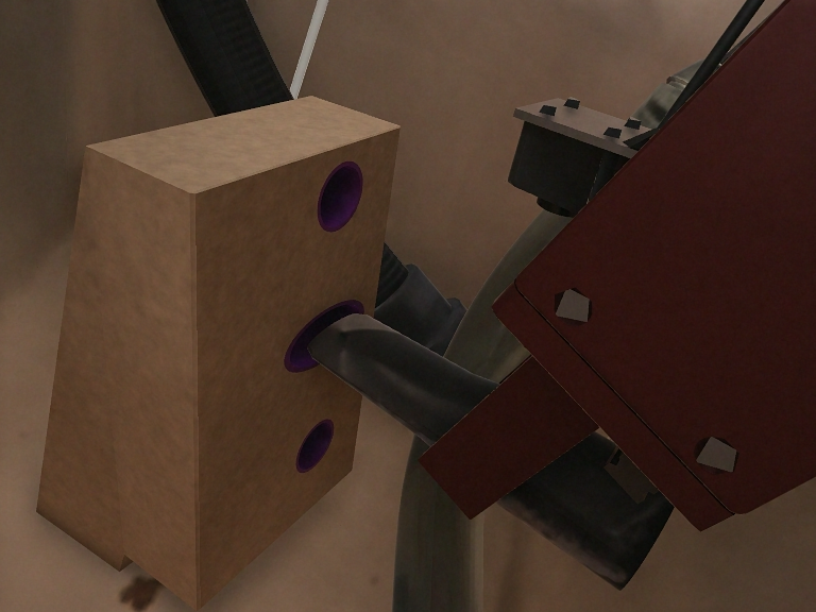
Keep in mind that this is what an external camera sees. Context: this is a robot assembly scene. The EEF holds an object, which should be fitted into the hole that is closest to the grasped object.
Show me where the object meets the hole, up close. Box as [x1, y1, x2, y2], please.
[220, 140, 670, 590]
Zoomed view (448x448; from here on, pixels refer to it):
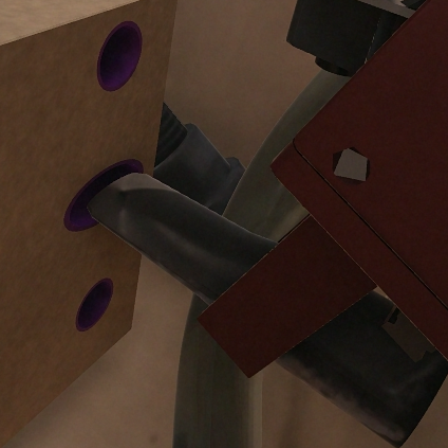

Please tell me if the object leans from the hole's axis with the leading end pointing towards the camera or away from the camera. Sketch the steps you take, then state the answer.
If it were straight, the object would be seen about 62° from end-on
It's seen about 66° from end-on
Its tail end leans 66 - 62 = 4° away from the camera, so its leading end points towards the camera
=> towards

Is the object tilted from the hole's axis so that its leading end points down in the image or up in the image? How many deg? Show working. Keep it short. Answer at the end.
Leading end at [113, 190]
50 mm back along its center line: [238, 271]
If it were straight, that would be at [243, 256]
The difference has a component of 16.1 px down in the image
At about 3.3 px/mm, that's 16.1 / 3.3 = 4.9 mm
Its tail end leans asin(4.9 / 50) = 6° that way, so its leading end points up in the image
=> up, 6°

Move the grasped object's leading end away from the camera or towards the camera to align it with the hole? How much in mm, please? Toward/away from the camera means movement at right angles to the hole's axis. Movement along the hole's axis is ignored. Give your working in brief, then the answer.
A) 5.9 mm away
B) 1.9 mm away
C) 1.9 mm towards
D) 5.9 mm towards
Leading end at [113, 190], hole at [106, 194]
Gap along the axis ≈ 2.7 mm
Pushed straight in, it lands at [106, 186]
Its miss has a component of 2.8 px towards the camera
Scale that way ≈ 1.44 px/mm
Offset = 2.8 / 1.44 = 1.9 mm
=> B

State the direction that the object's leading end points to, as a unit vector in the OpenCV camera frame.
[-0.81, -0.49, 0.33]
